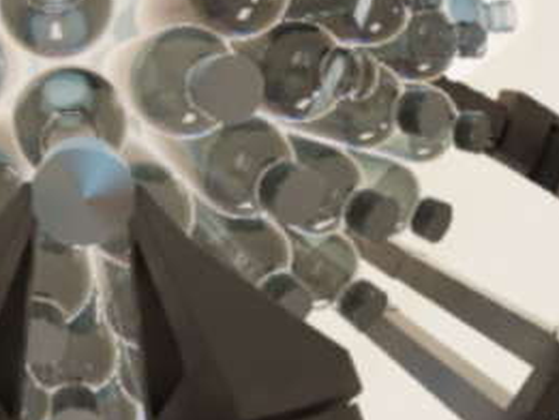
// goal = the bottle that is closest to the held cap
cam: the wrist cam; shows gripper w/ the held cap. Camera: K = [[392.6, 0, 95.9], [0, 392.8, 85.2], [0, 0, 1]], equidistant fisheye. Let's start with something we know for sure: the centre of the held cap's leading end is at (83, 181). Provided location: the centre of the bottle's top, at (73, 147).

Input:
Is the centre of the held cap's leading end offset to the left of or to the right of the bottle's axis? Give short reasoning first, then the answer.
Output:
Leading end at (83, 181), bottle at (73, 147)
Gap along the axis ≈ 32.1 mm
Pushed straight on, it lands at (78, 156)
Its miss has a component of 5.3 px to the right
Scale that way ≈ 2.63 px/mm
Offset = 5.3 / 2.63 = 2.0 mm
Answer: Right

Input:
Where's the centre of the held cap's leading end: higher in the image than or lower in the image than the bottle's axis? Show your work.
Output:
Leading end at (83, 181), bottle at (73, 147)
Gap along the axis ≈ 32.1 mm
Pushed straight on, it lands at (78, 156)
Its miss has a component of 8.7 px toward the bottom of the picture
Scale that way ≈ 2.56 px/mm
Offset = 8.7 / 2.56 = 3.4 mm
Answer: Lower

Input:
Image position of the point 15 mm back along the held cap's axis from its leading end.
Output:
(83, 197)

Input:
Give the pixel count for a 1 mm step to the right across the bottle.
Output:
2.6

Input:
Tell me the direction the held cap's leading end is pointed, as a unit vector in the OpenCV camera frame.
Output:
[-0.03, -0.04, 1.00]

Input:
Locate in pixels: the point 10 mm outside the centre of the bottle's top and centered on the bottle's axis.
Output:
(73, 153)

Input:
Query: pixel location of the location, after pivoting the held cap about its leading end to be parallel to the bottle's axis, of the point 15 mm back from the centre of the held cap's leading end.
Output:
(86, 197)

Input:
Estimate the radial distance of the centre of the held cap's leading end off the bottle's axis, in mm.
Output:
3.9 mm
